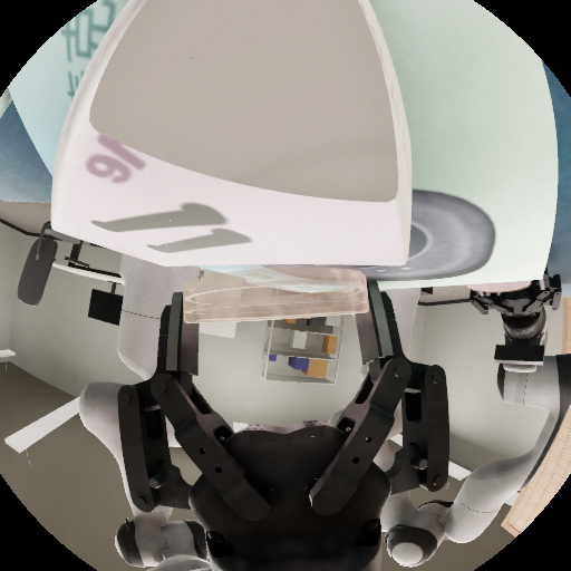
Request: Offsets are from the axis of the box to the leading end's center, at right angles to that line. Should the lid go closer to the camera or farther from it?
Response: Closer
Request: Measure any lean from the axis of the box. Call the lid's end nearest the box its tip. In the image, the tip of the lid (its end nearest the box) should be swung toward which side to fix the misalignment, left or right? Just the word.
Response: right
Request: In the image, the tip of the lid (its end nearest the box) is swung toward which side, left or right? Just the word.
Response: left
